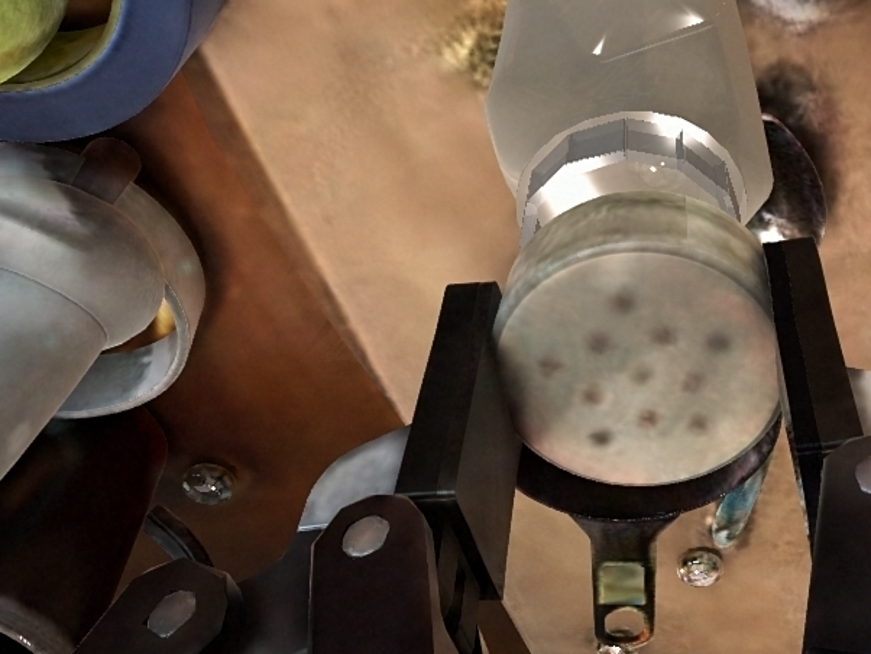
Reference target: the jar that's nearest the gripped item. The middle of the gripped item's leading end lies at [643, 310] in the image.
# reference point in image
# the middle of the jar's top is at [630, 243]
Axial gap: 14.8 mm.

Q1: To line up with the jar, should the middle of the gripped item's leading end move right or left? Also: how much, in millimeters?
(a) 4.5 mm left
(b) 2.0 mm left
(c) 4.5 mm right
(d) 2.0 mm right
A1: b

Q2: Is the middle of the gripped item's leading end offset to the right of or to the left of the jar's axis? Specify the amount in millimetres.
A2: Right, 2.0 mm

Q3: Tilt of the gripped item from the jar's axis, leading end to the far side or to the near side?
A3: Far side

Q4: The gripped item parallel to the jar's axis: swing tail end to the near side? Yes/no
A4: No

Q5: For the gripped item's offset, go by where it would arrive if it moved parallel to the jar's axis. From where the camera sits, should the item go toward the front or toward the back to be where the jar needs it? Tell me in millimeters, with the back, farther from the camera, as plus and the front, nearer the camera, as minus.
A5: -0.7 mm

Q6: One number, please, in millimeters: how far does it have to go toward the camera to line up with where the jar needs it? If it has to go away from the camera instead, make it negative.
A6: +0.7 mm

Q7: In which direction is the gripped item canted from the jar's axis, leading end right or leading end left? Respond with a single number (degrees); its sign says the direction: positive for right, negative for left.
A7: 2

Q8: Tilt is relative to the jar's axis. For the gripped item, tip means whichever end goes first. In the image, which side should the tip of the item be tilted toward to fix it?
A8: Left
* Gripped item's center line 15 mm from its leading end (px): [639, 373]
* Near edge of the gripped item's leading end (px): [644, 185]
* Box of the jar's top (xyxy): [519, 151, 740, 323]
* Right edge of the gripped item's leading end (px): [783, 313]
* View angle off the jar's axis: 39 deg
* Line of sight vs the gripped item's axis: 34 deg
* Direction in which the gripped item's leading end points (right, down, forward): [0.03, -0.50, 0.87]
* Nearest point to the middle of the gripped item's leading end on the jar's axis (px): [630, 306]
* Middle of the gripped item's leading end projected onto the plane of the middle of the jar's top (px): [643, 246]
